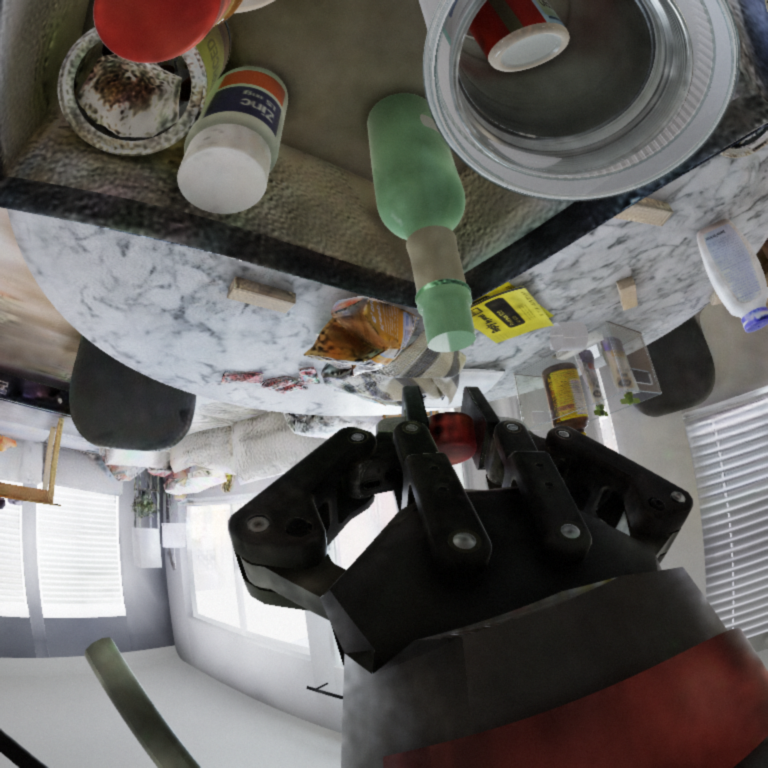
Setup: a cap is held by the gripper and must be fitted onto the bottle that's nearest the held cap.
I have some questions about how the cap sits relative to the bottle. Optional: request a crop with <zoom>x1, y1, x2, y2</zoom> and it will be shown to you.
<zoom>310, 310, 520, 520</zoom>
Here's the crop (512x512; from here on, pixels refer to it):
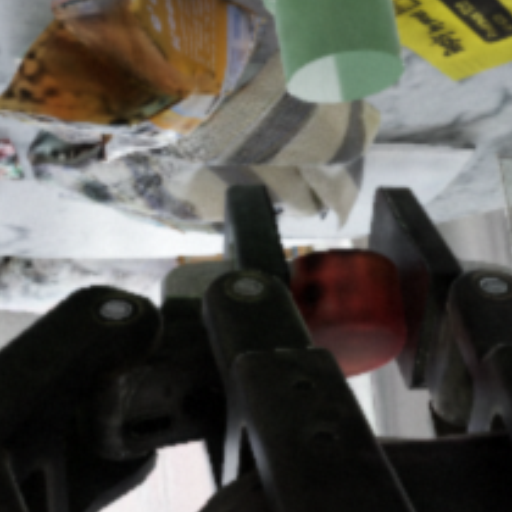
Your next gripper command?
Swing the cap's back end 17° further from the camera, pivoting on its leading end. Shift the cap 8.5 mm to the right and 3.9 mm nearer to the camera. Then push it straight on.
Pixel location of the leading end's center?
(329, 283)
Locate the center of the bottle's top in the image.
(346, 78)
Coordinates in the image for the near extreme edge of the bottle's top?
(343, 52)
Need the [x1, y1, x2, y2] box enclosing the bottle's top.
[286, 50, 405, 103]
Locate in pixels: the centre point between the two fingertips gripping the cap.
(312, 229)
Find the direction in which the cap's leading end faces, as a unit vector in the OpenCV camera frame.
[-0.03, -0.80, 0.60]
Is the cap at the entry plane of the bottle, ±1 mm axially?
No
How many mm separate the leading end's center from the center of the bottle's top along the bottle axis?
35.6 mm
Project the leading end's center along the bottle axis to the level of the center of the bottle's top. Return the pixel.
(301, 94)
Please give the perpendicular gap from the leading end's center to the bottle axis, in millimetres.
9.4
